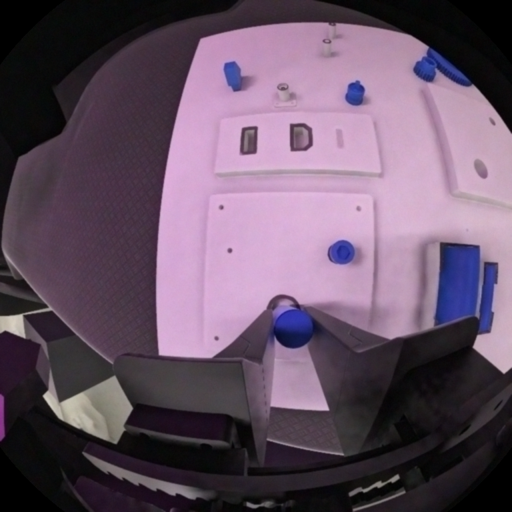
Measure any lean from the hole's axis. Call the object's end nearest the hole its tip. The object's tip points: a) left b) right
a

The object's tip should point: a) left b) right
b

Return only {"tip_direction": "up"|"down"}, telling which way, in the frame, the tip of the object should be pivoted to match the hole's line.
{"tip_direction": "up"}

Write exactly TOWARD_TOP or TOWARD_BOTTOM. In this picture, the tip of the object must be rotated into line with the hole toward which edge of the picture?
TOWARD_TOP

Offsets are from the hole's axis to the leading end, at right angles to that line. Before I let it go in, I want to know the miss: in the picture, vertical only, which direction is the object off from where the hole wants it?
Down

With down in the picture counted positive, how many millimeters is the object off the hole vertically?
3.1 mm
